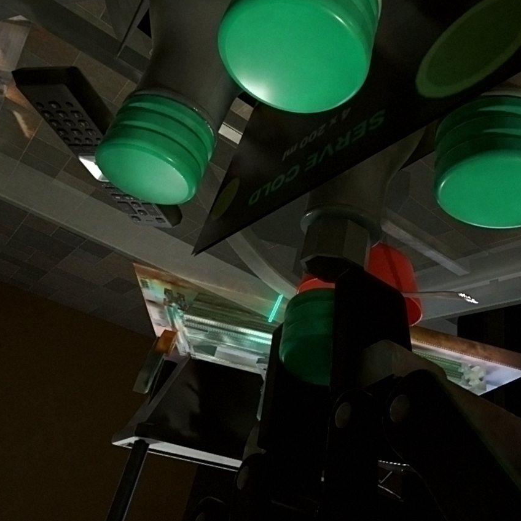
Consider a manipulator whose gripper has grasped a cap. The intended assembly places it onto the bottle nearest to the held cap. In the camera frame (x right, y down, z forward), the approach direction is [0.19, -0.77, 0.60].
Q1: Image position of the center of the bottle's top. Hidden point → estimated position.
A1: (332, 269)
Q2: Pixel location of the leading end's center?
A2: (327, 314)
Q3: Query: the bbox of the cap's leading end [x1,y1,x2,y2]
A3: [285, 286, 370, 340]
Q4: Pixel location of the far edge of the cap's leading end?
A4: (324, 339)
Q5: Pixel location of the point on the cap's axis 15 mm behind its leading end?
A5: (324, 361)
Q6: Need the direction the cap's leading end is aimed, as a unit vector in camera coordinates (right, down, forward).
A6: [0.09, -0.58, 0.81]
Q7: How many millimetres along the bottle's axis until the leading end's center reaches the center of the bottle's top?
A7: 10.0 mm
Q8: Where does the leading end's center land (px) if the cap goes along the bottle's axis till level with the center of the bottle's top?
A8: (333, 283)
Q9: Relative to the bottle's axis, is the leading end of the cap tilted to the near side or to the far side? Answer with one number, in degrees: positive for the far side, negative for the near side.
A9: +17
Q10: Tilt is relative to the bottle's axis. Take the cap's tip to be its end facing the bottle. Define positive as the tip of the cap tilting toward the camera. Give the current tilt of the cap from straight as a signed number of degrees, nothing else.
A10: -17
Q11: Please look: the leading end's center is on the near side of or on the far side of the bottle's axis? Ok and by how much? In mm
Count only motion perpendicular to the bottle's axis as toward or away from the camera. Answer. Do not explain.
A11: Far side, 9.4 mm
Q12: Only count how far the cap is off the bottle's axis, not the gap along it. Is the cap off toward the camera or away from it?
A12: away
